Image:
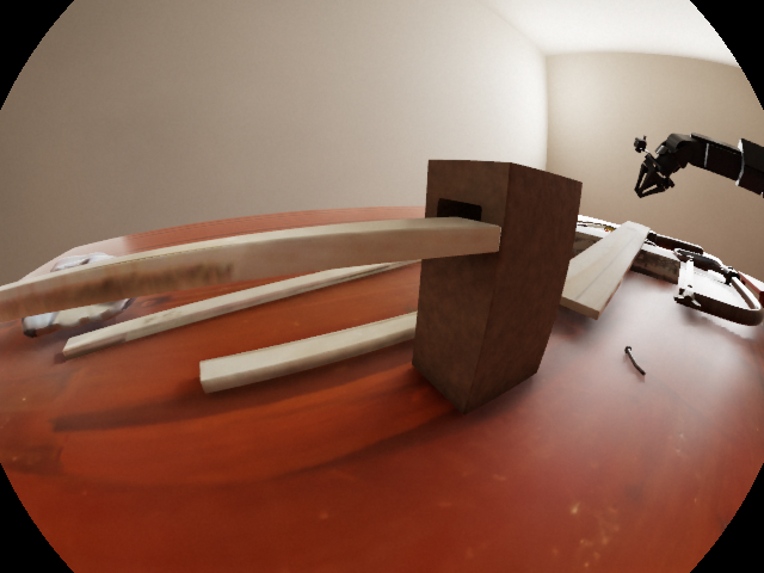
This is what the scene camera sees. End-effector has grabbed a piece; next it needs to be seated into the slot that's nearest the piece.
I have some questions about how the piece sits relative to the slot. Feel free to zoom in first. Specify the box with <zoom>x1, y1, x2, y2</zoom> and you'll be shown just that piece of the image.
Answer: <zoom>270, 100, 630, 460</zoom>
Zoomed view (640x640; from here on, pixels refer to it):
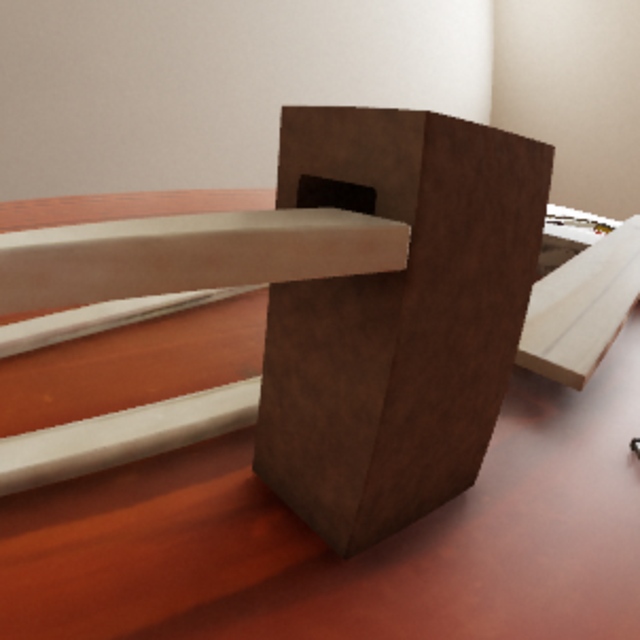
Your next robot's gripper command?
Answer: Swing the piece's back end 3.4° to the near side, pivoting on its leading end. Twist it 2.1° clockwise, as seen from its back end. Shift the piece 5 mm toward the top of the picture and 8 mm to the far side. Then guide it straight in.
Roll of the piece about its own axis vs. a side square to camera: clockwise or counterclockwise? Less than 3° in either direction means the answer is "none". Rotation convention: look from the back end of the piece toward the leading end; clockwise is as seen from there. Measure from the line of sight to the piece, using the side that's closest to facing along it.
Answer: clockwise
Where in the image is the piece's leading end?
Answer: (370, 236)
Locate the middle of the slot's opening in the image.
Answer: (332, 206)
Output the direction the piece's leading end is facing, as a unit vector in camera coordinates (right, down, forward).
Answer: [0.91, -0.13, 0.40]
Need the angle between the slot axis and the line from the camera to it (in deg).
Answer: 47.2°
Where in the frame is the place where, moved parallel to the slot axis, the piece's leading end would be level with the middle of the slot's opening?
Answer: (371, 236)
